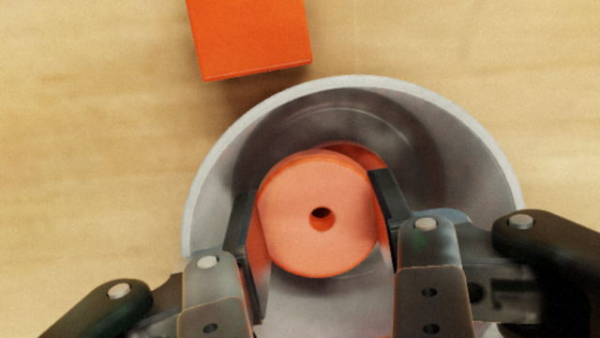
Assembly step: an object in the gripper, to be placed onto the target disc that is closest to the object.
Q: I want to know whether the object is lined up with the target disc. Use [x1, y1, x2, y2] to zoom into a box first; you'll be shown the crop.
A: [190, 18, 510, 338]
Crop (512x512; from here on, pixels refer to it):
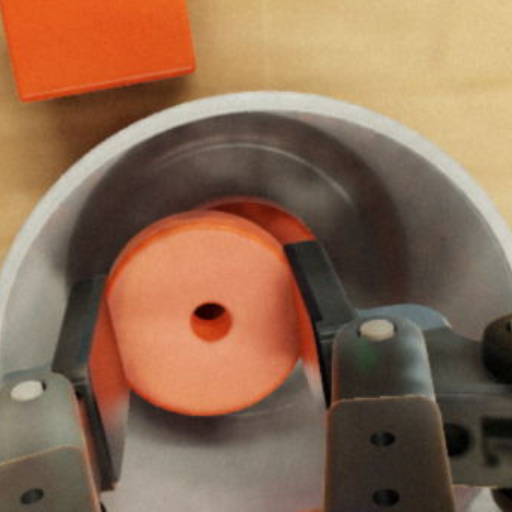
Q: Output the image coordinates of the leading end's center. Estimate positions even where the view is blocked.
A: x=202, y=303
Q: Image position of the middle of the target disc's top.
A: x=241, y=291
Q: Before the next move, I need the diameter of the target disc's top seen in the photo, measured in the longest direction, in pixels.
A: 182 px
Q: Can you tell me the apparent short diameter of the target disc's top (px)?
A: 171 px
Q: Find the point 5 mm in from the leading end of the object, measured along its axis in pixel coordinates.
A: x=203, y=313
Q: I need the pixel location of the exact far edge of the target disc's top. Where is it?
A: x=257, y=375
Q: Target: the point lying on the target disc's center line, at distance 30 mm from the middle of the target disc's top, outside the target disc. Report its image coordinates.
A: x=255, y=342
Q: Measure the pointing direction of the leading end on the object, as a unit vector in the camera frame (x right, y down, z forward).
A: [0.00, -0.29, 0.96]
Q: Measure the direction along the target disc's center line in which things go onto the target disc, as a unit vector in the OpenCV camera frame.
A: [-0.01, -0.24, 0.97]
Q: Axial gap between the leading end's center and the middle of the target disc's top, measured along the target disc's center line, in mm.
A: 14 mm
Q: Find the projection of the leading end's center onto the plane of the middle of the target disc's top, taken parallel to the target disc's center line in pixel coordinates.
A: x=200, y=282
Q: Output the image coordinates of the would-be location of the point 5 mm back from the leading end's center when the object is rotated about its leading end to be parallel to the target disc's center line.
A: x=203, y=312
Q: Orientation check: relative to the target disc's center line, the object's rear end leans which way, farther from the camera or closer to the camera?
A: Farther
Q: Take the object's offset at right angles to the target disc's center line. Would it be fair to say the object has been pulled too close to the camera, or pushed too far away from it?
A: pulled
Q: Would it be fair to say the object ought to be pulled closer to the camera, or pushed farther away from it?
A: pushed
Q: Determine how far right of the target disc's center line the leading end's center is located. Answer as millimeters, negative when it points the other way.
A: -8
